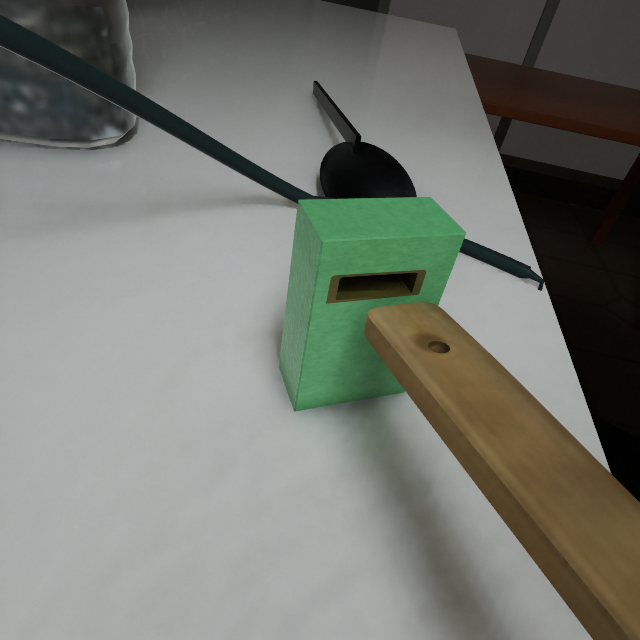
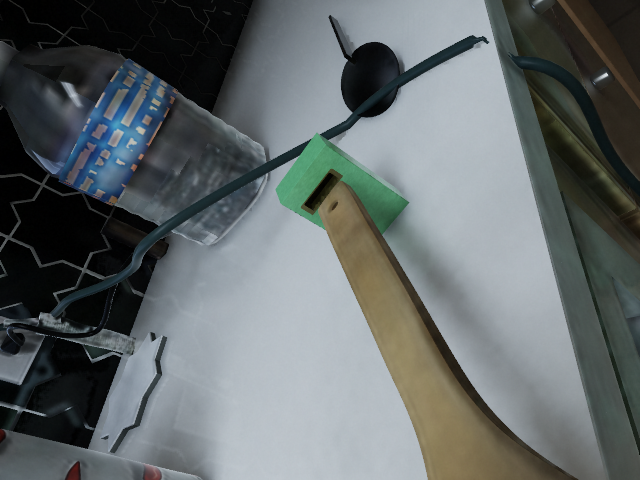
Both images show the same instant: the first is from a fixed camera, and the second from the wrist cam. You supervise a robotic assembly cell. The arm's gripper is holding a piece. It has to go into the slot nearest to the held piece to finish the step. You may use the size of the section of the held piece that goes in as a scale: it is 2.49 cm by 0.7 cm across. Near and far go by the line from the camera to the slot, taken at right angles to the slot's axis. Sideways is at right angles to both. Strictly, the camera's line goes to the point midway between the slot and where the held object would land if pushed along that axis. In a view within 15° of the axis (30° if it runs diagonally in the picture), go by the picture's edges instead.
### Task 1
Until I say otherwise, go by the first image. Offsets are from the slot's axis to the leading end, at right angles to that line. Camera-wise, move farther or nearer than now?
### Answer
Nearer
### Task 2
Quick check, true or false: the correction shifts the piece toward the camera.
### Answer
True
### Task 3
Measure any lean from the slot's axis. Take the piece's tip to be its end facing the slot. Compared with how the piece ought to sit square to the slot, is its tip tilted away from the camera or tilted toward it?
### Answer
Away from the camera
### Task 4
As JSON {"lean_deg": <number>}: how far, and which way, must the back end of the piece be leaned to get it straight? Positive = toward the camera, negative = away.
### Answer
{"lean_deg": -5}
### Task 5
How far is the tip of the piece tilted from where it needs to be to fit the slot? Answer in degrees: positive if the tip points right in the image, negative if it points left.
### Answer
-6°
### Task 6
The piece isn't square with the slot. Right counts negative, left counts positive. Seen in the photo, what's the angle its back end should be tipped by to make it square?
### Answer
6°
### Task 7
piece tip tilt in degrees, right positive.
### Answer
-6
